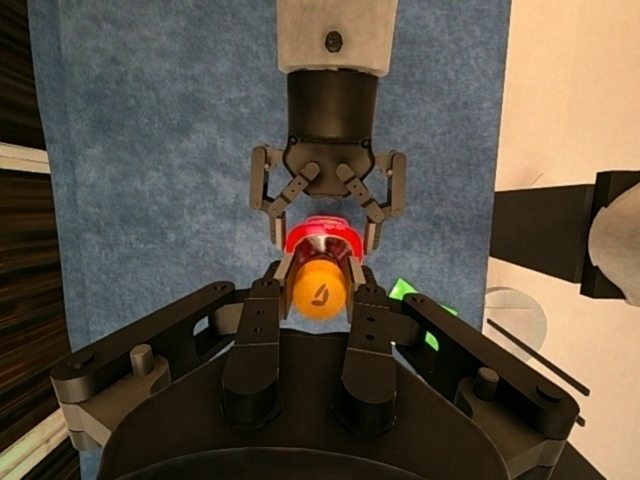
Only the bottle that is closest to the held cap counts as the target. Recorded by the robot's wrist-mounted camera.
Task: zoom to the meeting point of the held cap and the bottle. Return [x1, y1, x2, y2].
[270, 220, 370, 320]
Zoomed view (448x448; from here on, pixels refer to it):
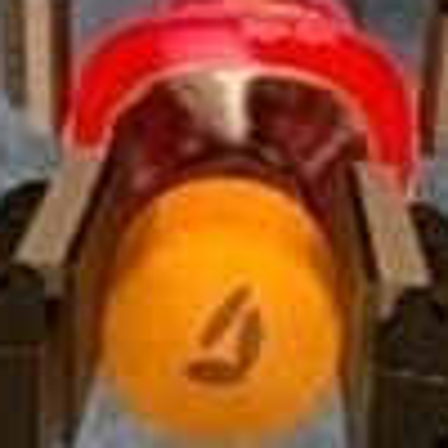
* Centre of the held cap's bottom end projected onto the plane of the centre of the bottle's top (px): (225, 273)
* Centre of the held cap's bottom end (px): (224, 282)
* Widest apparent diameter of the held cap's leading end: 223 px
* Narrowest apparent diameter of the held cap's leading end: 203 px
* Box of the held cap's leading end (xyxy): [113, 177, 335, 381]
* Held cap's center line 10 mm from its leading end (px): (222, 315)
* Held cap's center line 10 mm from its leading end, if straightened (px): (221, 304)

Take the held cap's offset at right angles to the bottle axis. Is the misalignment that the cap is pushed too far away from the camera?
Yes
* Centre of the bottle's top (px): (229, 259)
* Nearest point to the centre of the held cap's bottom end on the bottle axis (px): (228, 268)
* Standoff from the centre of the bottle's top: 4 mm

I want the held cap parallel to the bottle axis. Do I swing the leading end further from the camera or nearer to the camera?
Further
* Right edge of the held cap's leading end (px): (335, 294)
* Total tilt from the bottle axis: 8°
